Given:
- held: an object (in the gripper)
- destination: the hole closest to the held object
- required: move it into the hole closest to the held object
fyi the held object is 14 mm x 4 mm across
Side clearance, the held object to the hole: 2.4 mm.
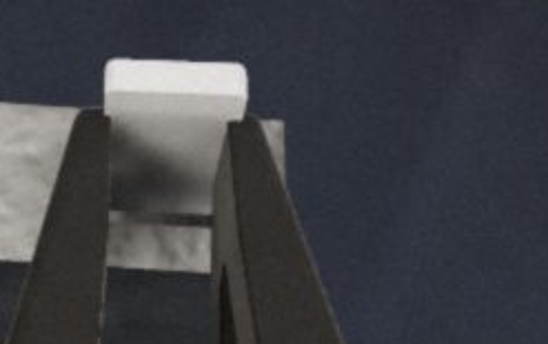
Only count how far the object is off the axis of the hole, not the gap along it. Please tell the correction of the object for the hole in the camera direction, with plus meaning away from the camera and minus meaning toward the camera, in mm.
+1 mm
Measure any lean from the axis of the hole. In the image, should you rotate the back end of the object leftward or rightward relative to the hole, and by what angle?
Rightward, 5°
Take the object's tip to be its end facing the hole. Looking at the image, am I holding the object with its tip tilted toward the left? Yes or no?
No
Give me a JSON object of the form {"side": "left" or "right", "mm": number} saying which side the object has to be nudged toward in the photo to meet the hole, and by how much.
{"side": "left", "mm": 1}
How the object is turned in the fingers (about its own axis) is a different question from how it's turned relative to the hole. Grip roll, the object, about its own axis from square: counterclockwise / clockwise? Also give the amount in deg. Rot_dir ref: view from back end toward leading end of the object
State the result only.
1 deg clockwise
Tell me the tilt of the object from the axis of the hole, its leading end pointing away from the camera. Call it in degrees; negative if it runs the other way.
-4
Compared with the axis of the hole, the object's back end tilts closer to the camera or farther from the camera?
farther
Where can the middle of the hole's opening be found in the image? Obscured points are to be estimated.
x=153, y=189
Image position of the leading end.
x=159, y=197
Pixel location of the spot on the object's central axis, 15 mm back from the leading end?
x=168, y=137
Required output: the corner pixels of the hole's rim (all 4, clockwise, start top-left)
x=77, y=151, x=230, y=160, x=231, y=229, x=74, y=219
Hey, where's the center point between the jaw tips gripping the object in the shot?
x=164, y=134
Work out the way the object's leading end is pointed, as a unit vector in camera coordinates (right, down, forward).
[0.00, 0.48, 0.88]
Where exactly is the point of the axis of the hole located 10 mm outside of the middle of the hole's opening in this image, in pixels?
x=163, y=159
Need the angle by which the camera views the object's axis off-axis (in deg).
26
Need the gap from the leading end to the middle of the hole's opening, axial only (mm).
2
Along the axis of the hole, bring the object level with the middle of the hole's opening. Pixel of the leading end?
x=157, y=203
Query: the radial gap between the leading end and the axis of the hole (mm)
2
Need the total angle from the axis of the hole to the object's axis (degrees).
6
